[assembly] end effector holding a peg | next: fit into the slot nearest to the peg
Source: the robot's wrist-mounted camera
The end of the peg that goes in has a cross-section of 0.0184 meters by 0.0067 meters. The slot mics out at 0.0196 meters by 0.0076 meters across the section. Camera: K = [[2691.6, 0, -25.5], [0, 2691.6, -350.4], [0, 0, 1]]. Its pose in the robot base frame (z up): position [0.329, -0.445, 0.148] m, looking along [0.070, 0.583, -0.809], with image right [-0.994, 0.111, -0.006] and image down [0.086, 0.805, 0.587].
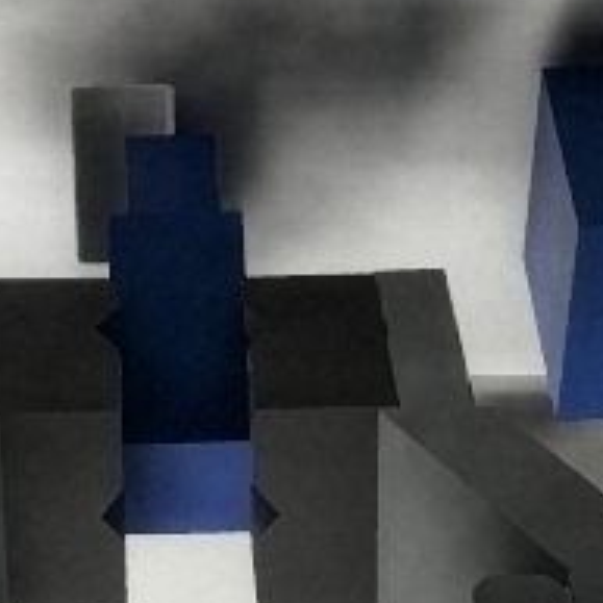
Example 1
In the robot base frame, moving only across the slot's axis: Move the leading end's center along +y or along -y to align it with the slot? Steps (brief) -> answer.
Move right ≈ -3.6 mm, along [-1.00, 0.03, 0.00]
Move to the far side ≈ -3.7 mm, along [0.03, 1.00, 0.00]
y: -3.6 × 0.03 + -3.7 × 1.0 = -3.8 mm
Answer: -y
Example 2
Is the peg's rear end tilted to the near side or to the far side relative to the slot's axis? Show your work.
If it were straight, the peg would be seen about 48° from end-on
It's seen about 46° from end-on
Its rear end leans 48 - 46 = 2° to the near side, so its leading end points to the far side
Answer: Near side
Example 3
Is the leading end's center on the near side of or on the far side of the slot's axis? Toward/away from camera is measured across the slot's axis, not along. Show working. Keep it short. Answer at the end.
Leading end at (173, 221), slot at (124, 177)
Gap along the axis ≈ 1.3 mm
Pushed straight in, it lands at (172, 208)
Its miss has a component of 33.5 px to the far side
Scale that way ≈ 8.94 px/mm
Offset = 33.5 / 8.94 = 3.7 mm
Answer: Far side
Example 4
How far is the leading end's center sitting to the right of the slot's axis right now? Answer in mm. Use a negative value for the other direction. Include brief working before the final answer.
Leading end at (173, 221), slot at (124, 177)
Gap along the axis ≈ 1.3 mm
Pushed straight in, it lands at (172, 208)
Its miss has a component of 46.7 px right
Scale that way ≈ 12.97 px/mm
Offset = 46.7 / 12.97 = 3.6 mm
Answer: +3.6
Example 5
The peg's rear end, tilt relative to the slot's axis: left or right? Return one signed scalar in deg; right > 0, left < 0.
-1
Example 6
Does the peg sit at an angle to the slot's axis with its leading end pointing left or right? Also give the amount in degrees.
1° right
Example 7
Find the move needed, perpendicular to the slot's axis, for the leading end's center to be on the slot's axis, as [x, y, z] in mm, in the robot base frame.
[3.5, -3.9, 0.0]
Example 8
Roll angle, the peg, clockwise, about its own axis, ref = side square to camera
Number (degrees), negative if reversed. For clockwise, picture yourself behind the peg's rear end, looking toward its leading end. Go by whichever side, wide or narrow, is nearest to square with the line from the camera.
0
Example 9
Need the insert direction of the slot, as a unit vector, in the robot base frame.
[0.00, 0.00, -1.00]
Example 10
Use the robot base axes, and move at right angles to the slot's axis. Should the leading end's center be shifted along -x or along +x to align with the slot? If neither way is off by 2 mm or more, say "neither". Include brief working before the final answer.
Move right ≈ -3.6 mm, along [-1.00, 0.03, 0.00]
Move to the far side ≈ -3.7 mm, along [0.03, 1.00, 0.00]
x: -3.6 × -1.0 + -3.7 × 0.03 = 3.5 mm
Answer: +x
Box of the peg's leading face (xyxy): [125, 133, 219, 304]
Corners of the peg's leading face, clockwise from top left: (125, 136), (215, 133), (219, 301), (134, 304)
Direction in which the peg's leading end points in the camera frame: [0.02, -0.56, 0.82]
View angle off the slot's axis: 47°
